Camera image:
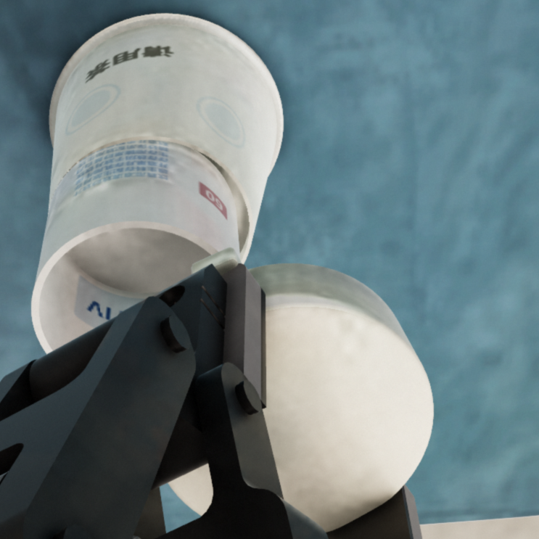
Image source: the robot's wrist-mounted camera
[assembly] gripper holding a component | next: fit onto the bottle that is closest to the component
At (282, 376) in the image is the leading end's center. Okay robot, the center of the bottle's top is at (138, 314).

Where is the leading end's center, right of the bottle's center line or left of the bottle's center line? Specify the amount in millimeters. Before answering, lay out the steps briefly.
Leading end at (282, 376), bottle at (138, 314)
Gap along the axis ≈ 24.6 mm
Pushed straight on, it lands at (272, 310)
Its miss has a component of 133.8 px right
Scale that way ≈ 4.38 px/mm
Offset = 133.8 / 4.38 = 30.5 mm
Answer: right, 30.5 mm
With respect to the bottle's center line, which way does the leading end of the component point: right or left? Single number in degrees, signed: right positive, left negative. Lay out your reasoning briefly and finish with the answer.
Leading end at (282, 376)
10 mm back along its center line: (288, 403)
If it were straight, that would be at (286, 407)
The difference has a component of 1.7 px right
At about 5.0 px/mm, that's 1.7 / 5.0 = 0.3 mm
Its back end leans asin(0.3 / 10) = 2° that way, so its leading end points left
Answer: -2
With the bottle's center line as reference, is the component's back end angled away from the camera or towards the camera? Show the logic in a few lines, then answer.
Leading end at (282, 376)
10 mm back along its center line: (288, 403)
If it were straight, that would be at (286, 407)
The difference has a component of 3.3 px towards the camera
At about 3.91 px/mm, that's 3.3 / 3.91 = 0.8 mm
Its back end leans asin(0.8 / 10) = 5° that way, so its leading end points away from the camera
Answer: towards
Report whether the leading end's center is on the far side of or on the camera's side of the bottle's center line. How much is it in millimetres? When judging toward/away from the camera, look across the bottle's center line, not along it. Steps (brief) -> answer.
Leading end at (282, 376), bottle at (138, 314)
Gap along the axis ≈ 24.6 mm
Pushed straight on, it lands at (272, 310)
Its miss has a component of 2.5 px away from the camera
Scale that way ≈ 3.63 px/mm
Offset = 2.5 / 3.63 = 0.7 mm
Answer: far side, 0.7 mm
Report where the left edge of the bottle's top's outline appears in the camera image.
(30, 319)
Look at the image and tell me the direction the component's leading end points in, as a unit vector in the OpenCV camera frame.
[-0.09, -0.44, 0.89]
